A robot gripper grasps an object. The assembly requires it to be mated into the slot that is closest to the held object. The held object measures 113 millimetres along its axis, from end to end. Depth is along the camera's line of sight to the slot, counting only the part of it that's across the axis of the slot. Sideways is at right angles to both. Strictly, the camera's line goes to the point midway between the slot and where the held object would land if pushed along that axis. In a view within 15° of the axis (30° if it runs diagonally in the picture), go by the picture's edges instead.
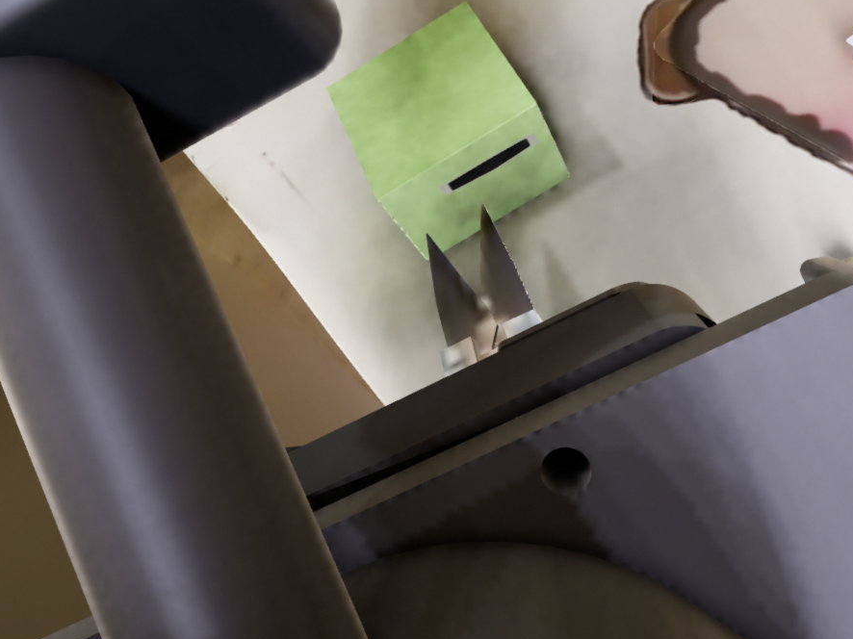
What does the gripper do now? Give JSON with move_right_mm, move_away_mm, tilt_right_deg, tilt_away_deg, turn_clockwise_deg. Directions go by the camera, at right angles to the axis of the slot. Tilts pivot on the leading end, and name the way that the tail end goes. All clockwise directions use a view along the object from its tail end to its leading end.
{"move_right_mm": 14.6, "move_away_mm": -1.2, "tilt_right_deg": 6, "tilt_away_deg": 6, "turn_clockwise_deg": 0}

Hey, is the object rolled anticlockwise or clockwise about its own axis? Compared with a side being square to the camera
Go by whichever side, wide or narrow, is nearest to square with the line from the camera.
anticlockwise
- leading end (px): (454, 218)
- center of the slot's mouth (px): (489, 165)
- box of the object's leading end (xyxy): [424, 202, 484, 234]
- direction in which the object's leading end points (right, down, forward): [-0.22, -0.70, 0.68]
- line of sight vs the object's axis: 44.4°
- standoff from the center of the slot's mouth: 8.9 mm
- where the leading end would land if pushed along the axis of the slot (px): (442, 195)
